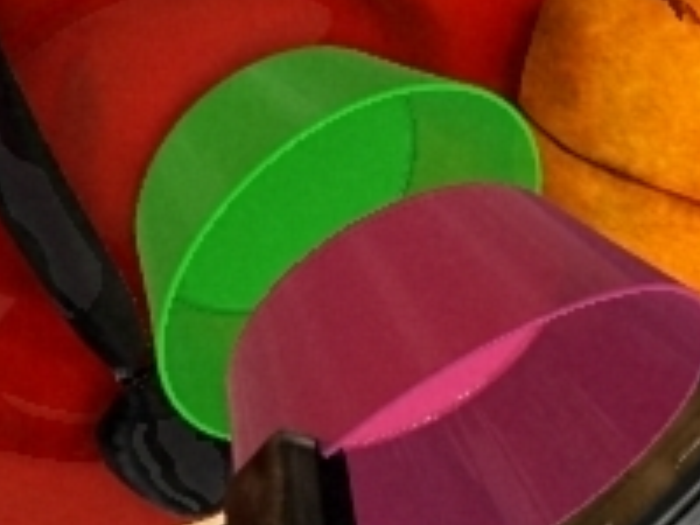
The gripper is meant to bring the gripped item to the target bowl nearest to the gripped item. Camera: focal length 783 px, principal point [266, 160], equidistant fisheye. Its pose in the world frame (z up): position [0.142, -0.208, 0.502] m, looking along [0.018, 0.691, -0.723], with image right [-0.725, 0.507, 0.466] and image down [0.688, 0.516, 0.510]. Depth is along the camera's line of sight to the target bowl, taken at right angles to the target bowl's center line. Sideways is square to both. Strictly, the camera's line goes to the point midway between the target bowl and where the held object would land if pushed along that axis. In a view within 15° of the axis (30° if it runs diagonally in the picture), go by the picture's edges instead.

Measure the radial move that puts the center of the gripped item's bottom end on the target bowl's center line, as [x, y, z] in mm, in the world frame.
[-0.4, -1.9, 0.0]
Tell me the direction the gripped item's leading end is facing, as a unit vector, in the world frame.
[-0.15, 0.06, -0.99]
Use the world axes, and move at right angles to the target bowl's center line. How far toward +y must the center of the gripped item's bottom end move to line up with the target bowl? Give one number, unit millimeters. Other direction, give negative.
-2
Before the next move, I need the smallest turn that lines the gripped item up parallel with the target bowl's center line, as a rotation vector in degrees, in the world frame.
[-3, -9, 0]
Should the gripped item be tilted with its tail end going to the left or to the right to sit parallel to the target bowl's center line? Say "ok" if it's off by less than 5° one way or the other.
Right
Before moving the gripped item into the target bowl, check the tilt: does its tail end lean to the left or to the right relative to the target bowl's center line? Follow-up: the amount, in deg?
Left, 9°
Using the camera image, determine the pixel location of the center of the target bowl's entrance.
[370, 287]
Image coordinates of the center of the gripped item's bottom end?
[406, 329]
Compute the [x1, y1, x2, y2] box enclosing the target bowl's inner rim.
[165, 90, 533, 438]
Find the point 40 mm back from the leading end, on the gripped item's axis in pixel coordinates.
[481, 453]
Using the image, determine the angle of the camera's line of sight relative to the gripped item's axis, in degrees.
57°
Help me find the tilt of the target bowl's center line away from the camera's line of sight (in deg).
56°
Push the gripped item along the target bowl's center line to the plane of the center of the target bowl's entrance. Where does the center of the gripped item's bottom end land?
[372, 291]
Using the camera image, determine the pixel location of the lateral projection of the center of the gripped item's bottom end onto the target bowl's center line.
[404, 325]
